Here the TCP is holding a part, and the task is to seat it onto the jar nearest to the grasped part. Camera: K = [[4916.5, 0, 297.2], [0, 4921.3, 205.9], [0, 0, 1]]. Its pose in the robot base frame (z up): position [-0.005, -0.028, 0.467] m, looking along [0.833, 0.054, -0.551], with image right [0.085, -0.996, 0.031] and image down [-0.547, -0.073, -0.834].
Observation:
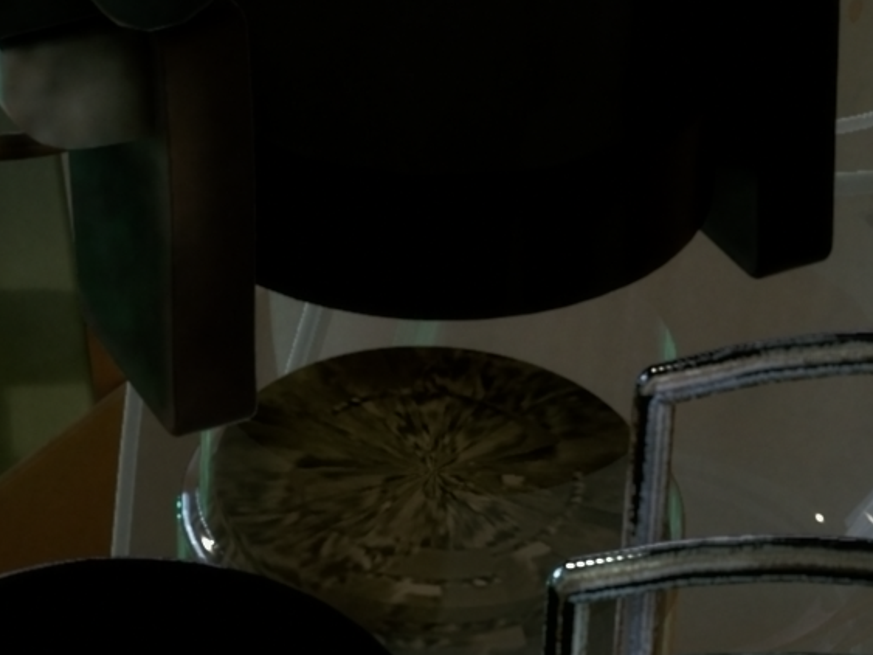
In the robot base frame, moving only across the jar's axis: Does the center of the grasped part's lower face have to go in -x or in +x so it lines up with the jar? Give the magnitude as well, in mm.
-x, 2 mm
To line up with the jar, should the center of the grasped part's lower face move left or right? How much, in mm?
Right, 1 mm
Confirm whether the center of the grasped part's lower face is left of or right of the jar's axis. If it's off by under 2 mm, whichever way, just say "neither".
neither
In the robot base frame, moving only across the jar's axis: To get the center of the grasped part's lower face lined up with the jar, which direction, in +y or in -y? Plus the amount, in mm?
-y, 1 mm
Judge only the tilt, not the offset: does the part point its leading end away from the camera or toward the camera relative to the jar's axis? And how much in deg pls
Toward, 3 degrees
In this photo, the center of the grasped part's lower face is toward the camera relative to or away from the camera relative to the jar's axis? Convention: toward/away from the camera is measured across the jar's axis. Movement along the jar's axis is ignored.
Away
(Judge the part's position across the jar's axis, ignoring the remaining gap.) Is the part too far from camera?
Yes
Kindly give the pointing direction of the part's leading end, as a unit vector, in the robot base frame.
[-0.06, -0.03, -1.00]
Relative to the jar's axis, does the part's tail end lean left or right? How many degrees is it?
Left, 1 degree
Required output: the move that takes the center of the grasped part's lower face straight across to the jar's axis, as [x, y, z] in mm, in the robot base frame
[-1.6, -1.3, 0.0]
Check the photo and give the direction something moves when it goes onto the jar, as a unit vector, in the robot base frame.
[0.00, 0.00, -1.00]
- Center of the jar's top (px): [433, 471]
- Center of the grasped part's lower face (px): [434, 178]
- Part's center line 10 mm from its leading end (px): [437, 70]
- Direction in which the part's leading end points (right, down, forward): [-0.01, 0.87, 0.50]
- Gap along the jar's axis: 28 mm
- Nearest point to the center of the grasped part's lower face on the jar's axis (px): [449, 190]
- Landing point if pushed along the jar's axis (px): [418, 459]
